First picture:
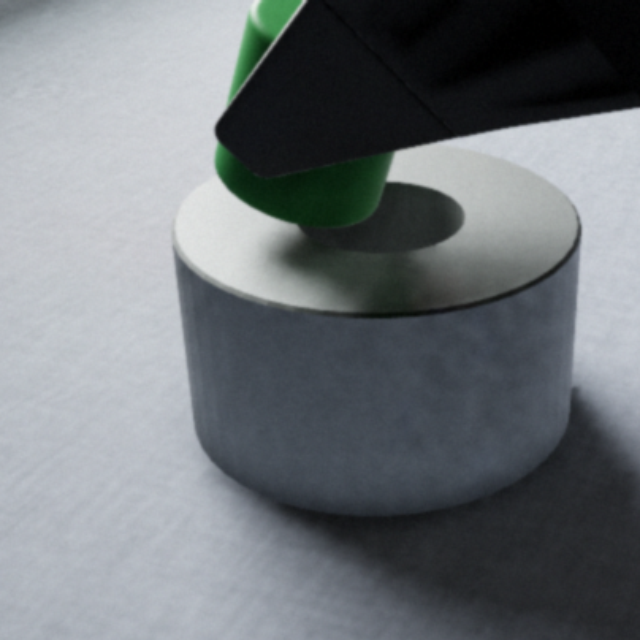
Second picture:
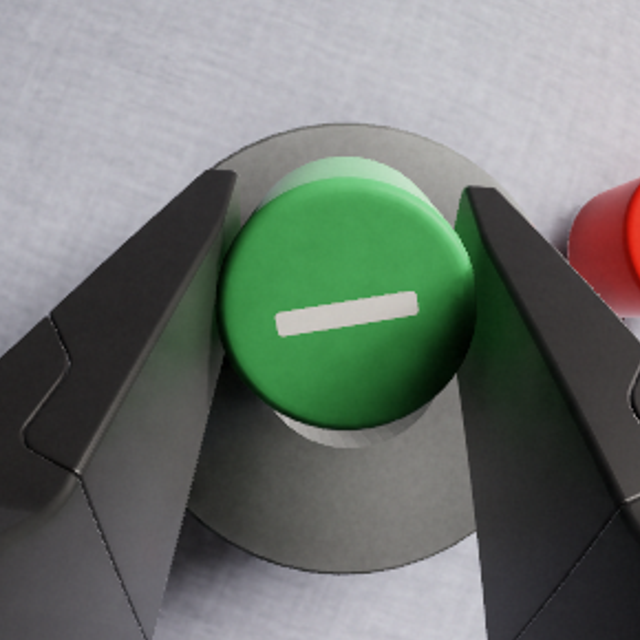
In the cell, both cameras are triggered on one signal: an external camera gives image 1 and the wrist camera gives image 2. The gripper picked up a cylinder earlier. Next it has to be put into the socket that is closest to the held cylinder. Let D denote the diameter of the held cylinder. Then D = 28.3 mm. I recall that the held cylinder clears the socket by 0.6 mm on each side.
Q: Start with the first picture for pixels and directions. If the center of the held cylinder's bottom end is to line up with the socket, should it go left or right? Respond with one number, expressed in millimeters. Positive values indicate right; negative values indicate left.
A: 14.2
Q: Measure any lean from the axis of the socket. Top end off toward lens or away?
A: toward
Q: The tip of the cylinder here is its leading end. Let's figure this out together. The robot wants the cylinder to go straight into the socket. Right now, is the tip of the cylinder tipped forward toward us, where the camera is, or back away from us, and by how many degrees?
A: Back away from us, 7 degrees.
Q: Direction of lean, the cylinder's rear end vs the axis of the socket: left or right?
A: right
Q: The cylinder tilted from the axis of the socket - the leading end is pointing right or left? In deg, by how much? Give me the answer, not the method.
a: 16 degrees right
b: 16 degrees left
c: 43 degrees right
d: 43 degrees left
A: b
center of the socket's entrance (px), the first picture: x=381, y=215
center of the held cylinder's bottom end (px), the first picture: x=297, y=183
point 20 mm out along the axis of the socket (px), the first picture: x=378, y=107
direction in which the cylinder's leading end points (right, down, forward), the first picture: [-0.36, 0.76, 0.53]
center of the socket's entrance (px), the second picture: x=351, y=351
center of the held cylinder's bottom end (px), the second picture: x=344, y=254
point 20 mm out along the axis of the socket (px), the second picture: x=369, y=358
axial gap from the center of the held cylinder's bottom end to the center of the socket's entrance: 6.5 mm
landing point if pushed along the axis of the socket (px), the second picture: x=340, y=258
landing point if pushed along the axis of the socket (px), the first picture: x=299, y=217
